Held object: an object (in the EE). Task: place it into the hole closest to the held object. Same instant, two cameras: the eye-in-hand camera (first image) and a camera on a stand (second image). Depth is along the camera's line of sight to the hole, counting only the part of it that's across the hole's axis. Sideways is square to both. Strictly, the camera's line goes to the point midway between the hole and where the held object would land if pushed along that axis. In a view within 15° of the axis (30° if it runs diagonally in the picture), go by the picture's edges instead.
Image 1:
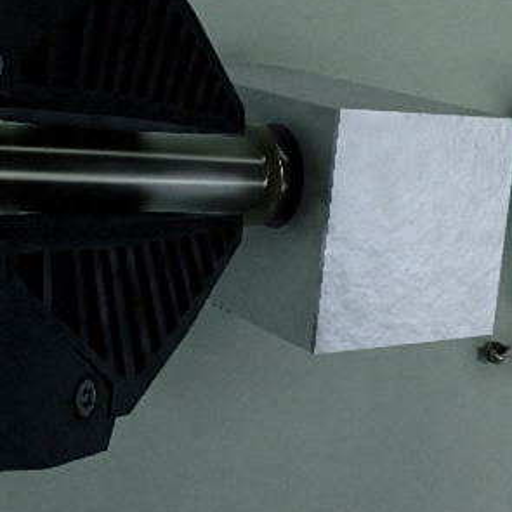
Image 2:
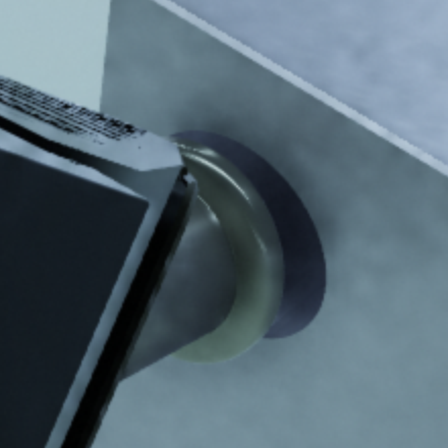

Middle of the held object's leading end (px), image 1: [255, 175]
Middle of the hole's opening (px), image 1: [274, 175]
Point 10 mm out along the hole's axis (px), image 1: [224, 175]
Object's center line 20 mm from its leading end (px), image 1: [161, 172]
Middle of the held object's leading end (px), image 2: [194, 247]
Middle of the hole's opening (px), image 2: [230, 238]
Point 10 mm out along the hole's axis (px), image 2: [154, 295]
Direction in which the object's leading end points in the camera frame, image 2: [0.52, -0.36, 0.78]
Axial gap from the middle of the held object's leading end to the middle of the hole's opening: 5 mm
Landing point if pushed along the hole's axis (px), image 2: [229, 221]
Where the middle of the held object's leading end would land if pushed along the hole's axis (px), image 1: [279, 175]
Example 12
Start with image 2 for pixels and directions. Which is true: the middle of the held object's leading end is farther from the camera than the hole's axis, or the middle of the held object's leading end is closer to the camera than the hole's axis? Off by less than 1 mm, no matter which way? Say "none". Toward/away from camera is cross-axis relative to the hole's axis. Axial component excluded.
Closer
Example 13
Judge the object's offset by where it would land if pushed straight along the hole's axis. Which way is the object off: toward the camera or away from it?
Toward the camera, 1 mm.
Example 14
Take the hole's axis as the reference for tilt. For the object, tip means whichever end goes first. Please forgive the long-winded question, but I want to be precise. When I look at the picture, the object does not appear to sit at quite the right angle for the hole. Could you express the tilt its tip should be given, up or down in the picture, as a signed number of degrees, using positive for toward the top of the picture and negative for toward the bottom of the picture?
+8°
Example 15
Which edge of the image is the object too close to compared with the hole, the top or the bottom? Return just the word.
top
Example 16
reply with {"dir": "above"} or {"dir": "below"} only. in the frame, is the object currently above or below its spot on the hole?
{"dir": "above"}
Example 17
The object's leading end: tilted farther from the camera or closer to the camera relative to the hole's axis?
Farther
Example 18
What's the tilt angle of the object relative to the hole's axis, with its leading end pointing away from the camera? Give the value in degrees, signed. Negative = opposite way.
8
